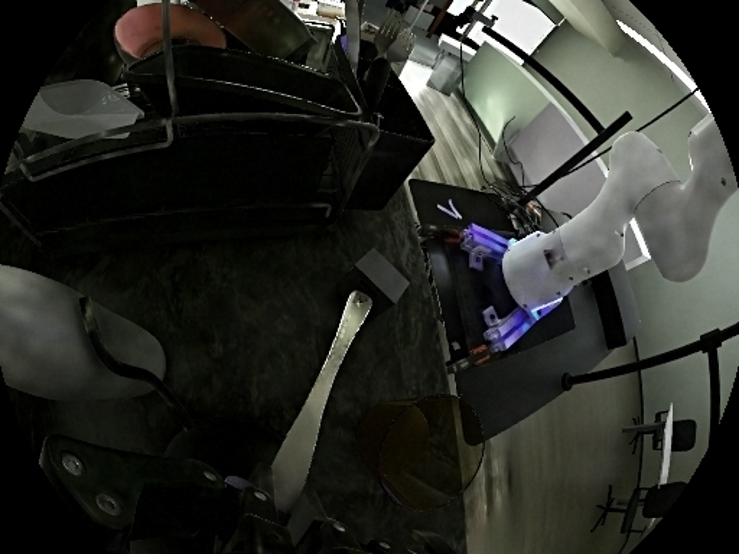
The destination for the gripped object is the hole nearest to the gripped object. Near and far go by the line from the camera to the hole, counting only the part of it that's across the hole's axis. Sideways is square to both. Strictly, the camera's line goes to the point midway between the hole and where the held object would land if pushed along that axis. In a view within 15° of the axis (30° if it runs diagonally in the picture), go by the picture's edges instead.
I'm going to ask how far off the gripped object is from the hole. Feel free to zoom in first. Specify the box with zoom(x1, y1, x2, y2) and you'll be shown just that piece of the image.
zoom(290, 240, 440, 390)
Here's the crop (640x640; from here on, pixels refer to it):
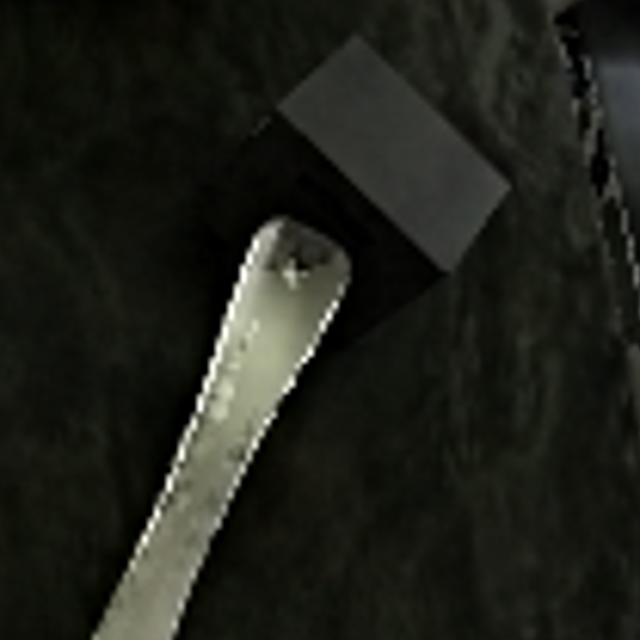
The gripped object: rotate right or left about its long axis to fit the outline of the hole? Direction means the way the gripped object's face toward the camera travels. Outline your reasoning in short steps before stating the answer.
Across its leading end, its midline runs from [280, 215] to [343, 250]
Matched to the hole, that would run from [283, 211] to [340, 254]
So it's rolled about 11° left
Final answer: right
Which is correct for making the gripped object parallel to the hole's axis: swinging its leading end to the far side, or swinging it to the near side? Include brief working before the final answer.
If it were straight, the gripped object would be seen about 48° from end-on
It's seen about 37° from end-on
Its rear end leans 48 - 37 = 11° to the near side, so its leading end points to the far side
Final answer: near side
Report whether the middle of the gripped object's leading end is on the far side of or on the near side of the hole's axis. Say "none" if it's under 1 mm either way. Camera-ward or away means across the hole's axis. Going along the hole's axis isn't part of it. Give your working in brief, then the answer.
Leading end at [312, 232], hole at [335, 210]
Gap along the axis ≈ 12.5 mm
Pushed straight in, it lands at [339, 201]
Its miss has a component of 9.8 px to the near side
Scale that way ≈ 3.15 px/mm
Offset = 9.8 / 3.15 = 3.1 mm
Final answer: near side
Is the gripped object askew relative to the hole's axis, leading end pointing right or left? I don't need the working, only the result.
left
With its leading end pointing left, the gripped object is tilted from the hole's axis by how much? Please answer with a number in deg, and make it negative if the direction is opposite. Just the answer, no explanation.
11
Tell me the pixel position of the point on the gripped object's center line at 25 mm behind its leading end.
[281, 303]
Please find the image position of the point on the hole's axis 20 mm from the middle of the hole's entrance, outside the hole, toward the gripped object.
[290, 262]
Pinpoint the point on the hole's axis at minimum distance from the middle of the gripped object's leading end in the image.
[307, 242]
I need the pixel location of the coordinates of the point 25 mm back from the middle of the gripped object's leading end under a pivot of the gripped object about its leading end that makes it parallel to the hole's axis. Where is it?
[250, 302]
